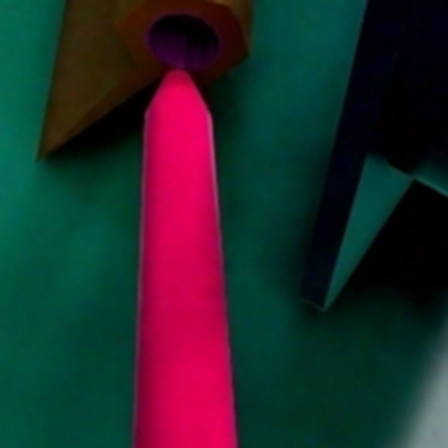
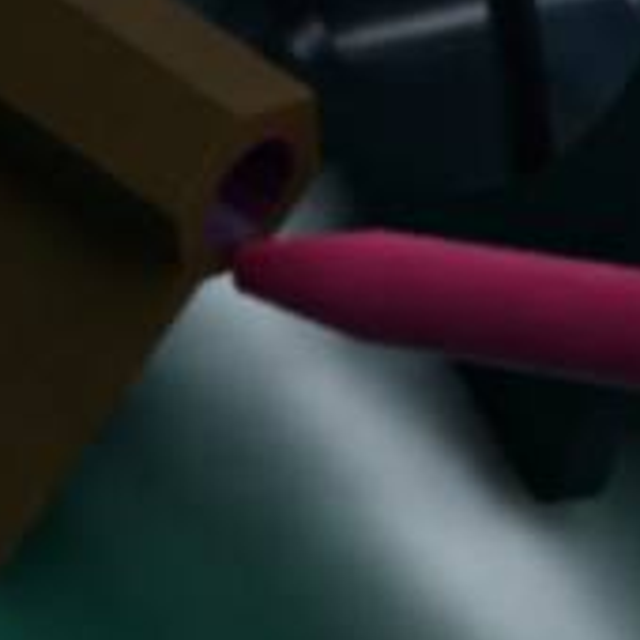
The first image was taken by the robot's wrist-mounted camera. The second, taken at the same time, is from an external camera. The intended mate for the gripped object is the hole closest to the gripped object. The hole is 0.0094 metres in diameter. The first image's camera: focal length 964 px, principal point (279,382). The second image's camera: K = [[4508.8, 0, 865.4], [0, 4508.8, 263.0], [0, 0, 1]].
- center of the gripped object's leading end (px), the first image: (177,83)
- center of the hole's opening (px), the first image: (183,42)
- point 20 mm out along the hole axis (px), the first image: (170,166)
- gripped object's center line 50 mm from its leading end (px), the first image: (181,307)
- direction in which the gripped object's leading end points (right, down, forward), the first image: [-0.09, -0.66, 0.75]
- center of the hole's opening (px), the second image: (250,191)
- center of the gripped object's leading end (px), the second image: (247,267)
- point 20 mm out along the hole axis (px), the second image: (452,330)
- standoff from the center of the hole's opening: 1.7 mm
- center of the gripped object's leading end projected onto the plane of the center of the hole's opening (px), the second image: (230,256)
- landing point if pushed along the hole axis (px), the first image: (178,73)
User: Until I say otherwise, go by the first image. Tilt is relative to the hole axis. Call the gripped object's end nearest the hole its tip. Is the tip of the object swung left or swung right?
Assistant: It's swung left.
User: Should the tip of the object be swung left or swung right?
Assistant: It should be swung right.
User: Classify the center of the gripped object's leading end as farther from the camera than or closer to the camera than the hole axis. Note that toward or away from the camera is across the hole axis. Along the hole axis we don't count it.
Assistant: farther
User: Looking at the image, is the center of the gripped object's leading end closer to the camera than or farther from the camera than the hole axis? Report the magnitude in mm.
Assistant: farther, 5.8 mm
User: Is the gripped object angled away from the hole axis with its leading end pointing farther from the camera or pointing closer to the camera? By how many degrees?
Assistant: farther, 24°
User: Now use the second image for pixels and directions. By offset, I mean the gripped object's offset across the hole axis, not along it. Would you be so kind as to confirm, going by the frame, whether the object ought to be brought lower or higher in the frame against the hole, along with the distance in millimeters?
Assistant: Higher, 4.8 mm
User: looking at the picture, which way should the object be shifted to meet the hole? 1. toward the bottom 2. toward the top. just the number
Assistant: 2
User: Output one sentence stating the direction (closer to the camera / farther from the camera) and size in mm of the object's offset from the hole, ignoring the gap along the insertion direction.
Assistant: The object is 3.3 mm farther from the camera.
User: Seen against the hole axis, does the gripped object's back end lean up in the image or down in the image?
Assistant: up
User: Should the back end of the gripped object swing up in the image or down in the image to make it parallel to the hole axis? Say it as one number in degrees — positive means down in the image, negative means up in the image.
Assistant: 21
